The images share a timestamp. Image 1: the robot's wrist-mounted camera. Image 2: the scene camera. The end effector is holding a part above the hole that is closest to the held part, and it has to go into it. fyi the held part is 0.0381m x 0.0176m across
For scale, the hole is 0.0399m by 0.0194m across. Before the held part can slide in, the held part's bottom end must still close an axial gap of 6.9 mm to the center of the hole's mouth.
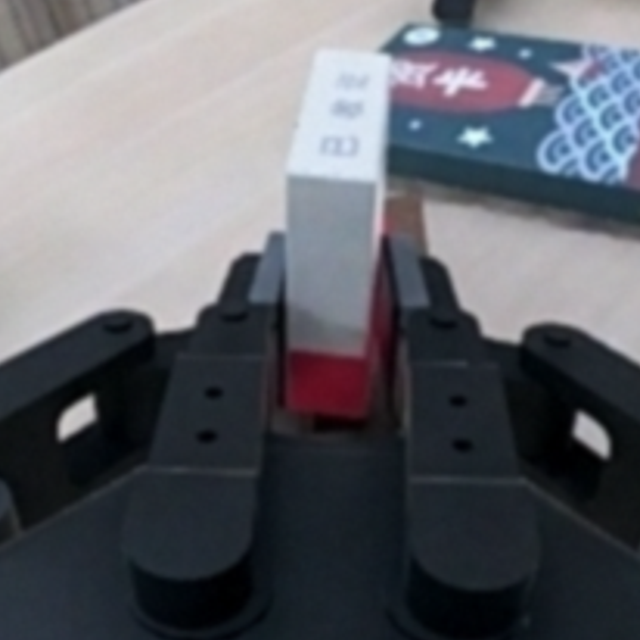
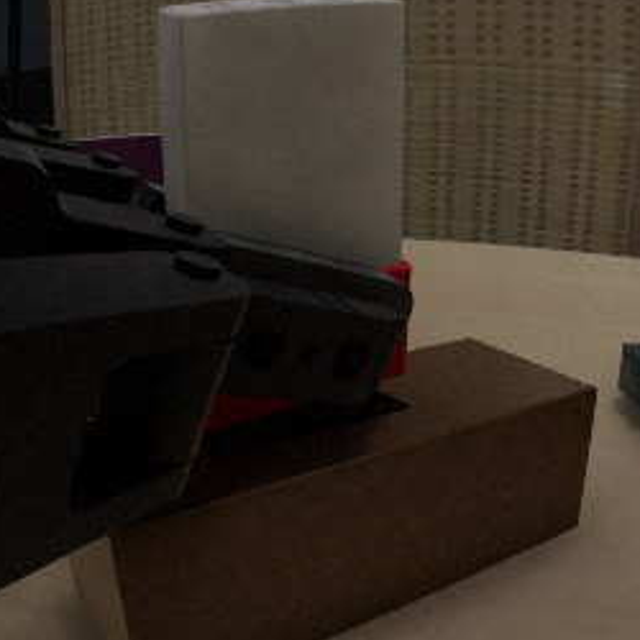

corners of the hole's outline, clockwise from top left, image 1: (308, 303), (384, 294), (389, 427), (299, 435)
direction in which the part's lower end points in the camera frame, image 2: [-0.04, 0.77, 0.64]

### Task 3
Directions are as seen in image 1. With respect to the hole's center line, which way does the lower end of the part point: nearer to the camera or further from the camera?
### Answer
further

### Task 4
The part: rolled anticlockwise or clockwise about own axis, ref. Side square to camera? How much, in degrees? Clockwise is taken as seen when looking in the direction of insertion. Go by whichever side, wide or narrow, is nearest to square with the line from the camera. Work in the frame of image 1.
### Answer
clockwise, 6°
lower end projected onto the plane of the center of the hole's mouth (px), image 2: (291, 412)

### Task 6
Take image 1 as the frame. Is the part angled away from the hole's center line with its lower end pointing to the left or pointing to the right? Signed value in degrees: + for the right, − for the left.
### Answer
-10

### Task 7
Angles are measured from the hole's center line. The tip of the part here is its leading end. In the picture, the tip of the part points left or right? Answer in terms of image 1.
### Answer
left
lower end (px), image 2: (290, 376)
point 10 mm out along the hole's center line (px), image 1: (337, 331)
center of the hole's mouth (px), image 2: (292, 414)
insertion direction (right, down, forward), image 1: [0.20, 0.81, 0.55]
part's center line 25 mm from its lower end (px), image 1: (338, 269)
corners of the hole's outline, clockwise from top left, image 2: (171, 421), (353, 377), (412, 407), (216, 461)
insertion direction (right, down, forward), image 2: [-0.02, 0.90, 0.44]

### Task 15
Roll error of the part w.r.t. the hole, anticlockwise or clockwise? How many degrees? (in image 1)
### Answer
clockwise, 7°

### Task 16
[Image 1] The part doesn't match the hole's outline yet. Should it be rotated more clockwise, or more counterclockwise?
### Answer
It should be rotated more counterclockwise.

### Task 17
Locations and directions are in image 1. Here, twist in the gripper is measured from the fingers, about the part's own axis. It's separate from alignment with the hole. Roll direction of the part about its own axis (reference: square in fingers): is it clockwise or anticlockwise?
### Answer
clockwise
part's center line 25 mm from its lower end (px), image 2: (285, 249)
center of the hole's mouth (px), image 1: (345, 360)
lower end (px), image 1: (335, 340)
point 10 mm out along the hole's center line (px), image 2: (291, 362)
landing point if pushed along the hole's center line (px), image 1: (340, 359)
